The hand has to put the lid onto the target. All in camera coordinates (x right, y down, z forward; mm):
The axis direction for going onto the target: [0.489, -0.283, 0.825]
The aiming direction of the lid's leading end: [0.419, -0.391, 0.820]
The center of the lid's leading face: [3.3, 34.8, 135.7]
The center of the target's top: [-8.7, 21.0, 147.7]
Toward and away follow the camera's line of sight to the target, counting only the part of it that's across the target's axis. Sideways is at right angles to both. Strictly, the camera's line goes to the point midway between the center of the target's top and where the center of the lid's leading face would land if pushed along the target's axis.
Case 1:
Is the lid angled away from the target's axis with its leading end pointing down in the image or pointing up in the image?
up
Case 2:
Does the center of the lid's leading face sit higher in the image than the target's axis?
no
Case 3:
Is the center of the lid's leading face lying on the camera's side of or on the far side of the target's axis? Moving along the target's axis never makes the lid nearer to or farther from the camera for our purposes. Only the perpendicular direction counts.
camera's side
